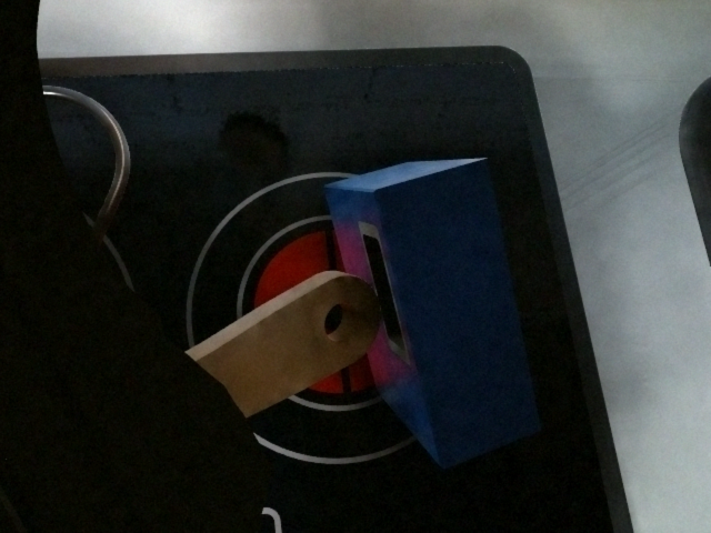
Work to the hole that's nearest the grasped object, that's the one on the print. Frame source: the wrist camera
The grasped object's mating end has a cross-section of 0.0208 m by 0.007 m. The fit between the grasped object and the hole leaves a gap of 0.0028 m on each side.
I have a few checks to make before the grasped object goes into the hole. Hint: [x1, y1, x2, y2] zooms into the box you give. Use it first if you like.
[180, 130, 520, 470]
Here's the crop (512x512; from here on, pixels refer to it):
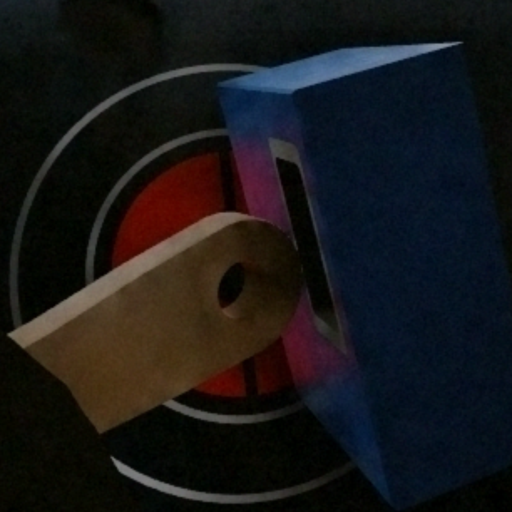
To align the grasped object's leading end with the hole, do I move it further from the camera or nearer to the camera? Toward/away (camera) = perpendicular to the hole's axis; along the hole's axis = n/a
Nearer
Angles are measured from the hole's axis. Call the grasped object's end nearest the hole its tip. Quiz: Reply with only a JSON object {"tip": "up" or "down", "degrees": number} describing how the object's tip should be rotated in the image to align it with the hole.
{"tip": "down", "degrees": 9}
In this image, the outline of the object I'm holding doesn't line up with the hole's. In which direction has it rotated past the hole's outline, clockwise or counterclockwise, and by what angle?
Clockwise, 6°.
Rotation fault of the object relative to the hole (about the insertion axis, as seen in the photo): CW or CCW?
CW
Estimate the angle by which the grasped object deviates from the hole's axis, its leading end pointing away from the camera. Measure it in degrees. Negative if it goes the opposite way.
16
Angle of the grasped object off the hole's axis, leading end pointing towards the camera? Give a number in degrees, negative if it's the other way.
-16
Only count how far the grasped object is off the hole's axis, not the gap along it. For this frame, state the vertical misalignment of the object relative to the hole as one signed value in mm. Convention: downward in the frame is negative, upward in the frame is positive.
-1 mm
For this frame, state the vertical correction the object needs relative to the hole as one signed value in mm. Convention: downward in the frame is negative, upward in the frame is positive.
+1 mm
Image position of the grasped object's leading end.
[288, 254]
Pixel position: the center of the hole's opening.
[306, 244]
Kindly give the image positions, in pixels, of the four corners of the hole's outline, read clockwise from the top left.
[274, 156], [298, 164], [340, 336], [313, 313]
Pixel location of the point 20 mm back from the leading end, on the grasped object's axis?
[179, 314]
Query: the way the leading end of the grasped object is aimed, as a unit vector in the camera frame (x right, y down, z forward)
[0.78, -0.40, 0.48]
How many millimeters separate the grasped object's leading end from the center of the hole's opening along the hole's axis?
3 mm
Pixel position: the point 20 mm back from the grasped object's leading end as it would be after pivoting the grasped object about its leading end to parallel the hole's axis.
[162, 295]
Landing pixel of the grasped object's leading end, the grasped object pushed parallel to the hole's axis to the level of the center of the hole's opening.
[304, 249]
